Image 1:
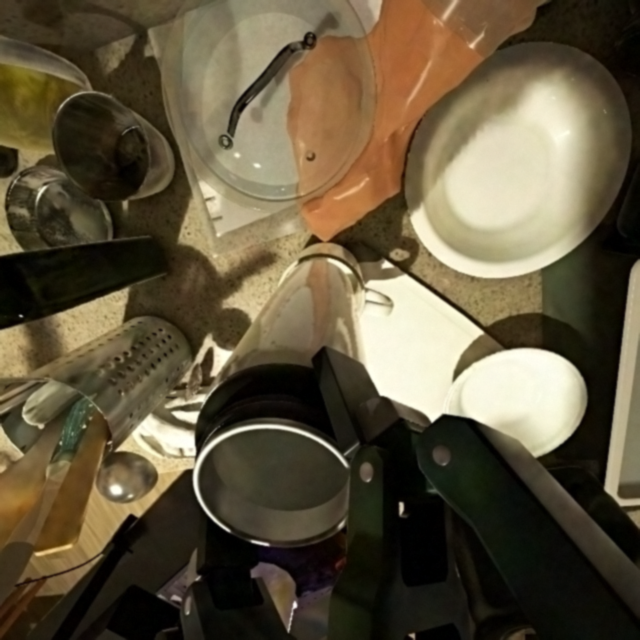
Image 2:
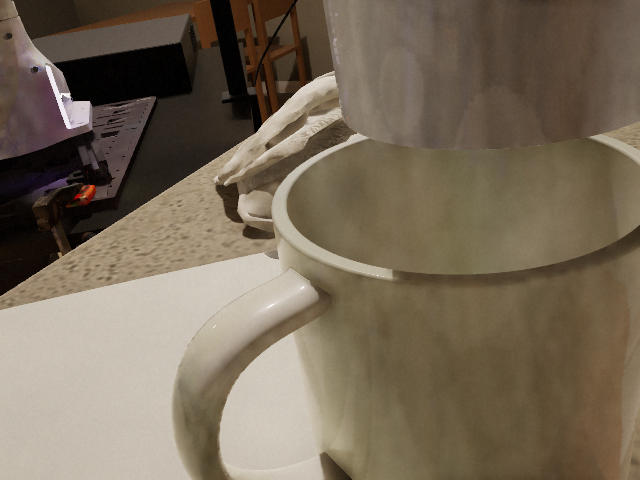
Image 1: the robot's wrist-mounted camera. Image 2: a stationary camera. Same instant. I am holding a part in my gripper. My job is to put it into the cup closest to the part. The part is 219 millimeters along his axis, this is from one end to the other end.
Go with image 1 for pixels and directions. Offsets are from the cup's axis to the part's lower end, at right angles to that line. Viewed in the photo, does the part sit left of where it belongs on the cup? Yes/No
Yes

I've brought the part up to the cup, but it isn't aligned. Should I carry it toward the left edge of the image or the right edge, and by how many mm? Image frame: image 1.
The right edge, 4.1 mm

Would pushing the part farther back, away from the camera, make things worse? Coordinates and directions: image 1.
No
